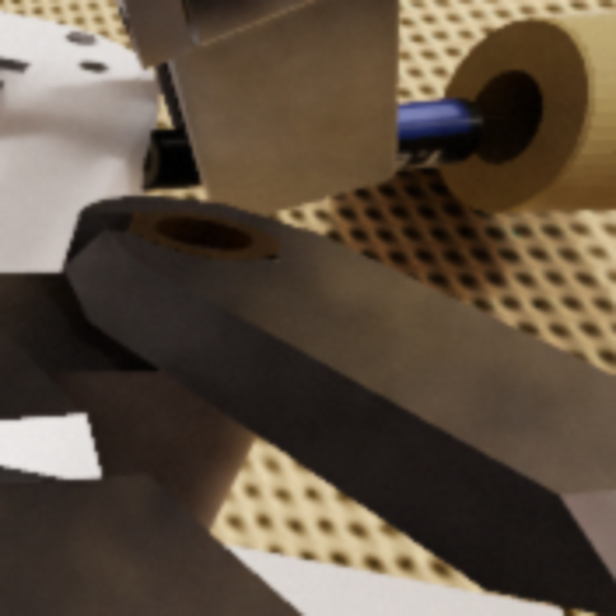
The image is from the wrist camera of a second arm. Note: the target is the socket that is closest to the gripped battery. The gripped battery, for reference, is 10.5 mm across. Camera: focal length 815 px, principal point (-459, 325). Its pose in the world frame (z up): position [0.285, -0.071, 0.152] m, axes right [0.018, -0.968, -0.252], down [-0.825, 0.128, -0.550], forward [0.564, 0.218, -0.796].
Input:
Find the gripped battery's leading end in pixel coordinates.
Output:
(459, 130)
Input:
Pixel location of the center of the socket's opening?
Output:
(503, 117)
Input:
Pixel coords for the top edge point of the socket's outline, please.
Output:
(511, 69)
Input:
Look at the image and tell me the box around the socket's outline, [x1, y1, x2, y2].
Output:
[467, 69, 543, 164]
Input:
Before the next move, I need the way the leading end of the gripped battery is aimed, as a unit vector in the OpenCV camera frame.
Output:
[0.97, -0.06, -0.24]
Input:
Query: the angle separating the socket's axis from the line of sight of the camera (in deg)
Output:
59 deg
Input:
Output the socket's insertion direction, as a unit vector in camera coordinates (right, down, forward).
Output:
[0.95, 0.01, -0.31]
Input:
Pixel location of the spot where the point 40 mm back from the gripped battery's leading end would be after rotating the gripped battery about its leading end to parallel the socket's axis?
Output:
(160, 145)
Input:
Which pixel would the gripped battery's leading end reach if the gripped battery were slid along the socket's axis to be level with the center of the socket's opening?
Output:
(492, 129)
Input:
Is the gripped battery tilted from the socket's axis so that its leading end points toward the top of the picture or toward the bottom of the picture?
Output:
Up
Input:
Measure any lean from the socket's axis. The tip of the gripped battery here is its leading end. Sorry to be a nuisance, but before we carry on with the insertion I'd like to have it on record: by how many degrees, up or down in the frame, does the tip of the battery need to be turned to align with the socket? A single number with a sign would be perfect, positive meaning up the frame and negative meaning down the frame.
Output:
-4°
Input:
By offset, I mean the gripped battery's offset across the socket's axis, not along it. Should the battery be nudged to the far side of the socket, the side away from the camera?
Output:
No
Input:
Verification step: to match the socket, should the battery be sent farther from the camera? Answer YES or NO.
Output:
NO
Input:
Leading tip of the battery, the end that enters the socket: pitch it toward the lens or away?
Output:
Toward the lens
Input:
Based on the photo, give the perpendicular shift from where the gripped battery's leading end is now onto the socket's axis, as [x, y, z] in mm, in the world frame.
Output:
[0.0, 0.0, 2.4]
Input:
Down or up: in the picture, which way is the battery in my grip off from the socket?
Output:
down
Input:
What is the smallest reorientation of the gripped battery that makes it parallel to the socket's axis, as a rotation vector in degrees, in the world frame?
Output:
[-1, 0, -6]
